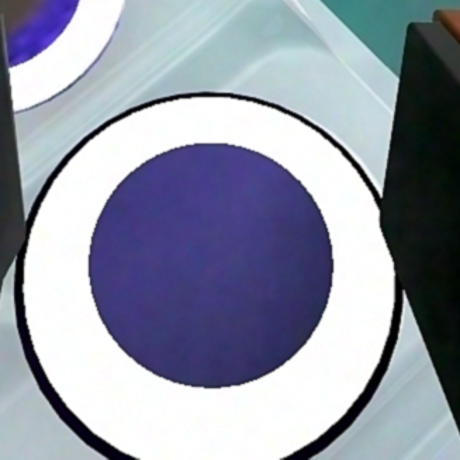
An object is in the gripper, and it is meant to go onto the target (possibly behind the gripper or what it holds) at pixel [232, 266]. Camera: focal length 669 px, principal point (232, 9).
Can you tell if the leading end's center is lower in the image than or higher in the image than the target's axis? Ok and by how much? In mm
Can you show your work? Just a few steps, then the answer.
Leading end at (211, 259), target at (232, 266)
Gap along the axis ≈ 16.7 mm
Pushed straight on, it lands at (229, 264)
Its miss has a component of 1.4 px toward the top of the picture
Scale that way ≈ 7.78 px/mm
Offset = 1.4 / 7.78 = 0.2 mm
=> Higher, 0.2 mm

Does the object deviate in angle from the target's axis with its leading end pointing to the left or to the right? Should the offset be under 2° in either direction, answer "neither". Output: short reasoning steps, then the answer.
Leading end at (211, 259)
10 mm back along its center line: (215, 224)
If it were straight, that would be at (196, 254)
The difference has a component of 16.8 px to the right
At about 9.66 px/mm, that's 16.8 / 9.66 = 1.7 mm
Its back end leans asin(1.7 / 10) = 10° that way, so its leading end points to the left
=> Left

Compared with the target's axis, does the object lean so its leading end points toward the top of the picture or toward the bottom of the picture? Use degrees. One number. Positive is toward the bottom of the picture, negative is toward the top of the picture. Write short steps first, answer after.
Leading end at (211, 259)
10 mm back along its center line: (215, 224)
If it were straight, that would be at (196, 254)
The difference has a component of 30.8 px toward the top of the picture
At about 10.31 px/mm, that's 30.8 / 10.31 = 3.0 mm
Its back end leans asin(3.0 / 10) = 17° that way, so its leading end points toward the bottom of the picture
=> 17

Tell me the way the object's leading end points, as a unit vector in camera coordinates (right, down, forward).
[-0.06, 0.65, 0.76]

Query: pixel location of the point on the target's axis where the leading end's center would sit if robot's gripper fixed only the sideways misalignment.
(214, 261)

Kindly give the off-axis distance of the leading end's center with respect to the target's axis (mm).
0.4 mm

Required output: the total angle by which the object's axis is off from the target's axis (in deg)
20°
